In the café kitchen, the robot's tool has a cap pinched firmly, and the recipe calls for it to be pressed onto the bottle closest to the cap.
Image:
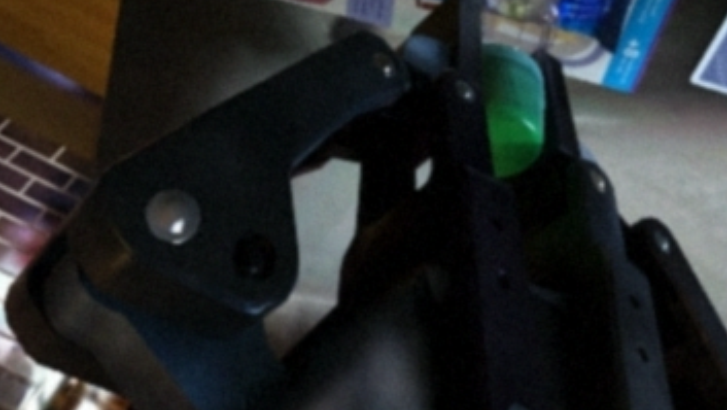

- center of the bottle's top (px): [504, 65]
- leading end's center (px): [491, 80]
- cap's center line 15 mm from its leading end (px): [488, 127]
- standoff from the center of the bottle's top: 6 mm
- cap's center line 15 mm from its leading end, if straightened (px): [479, 125]
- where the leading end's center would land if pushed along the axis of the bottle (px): [495, 63]
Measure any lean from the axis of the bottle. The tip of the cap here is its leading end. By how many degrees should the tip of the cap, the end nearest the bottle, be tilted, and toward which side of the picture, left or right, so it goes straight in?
9° to the right
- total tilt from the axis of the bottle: 9°
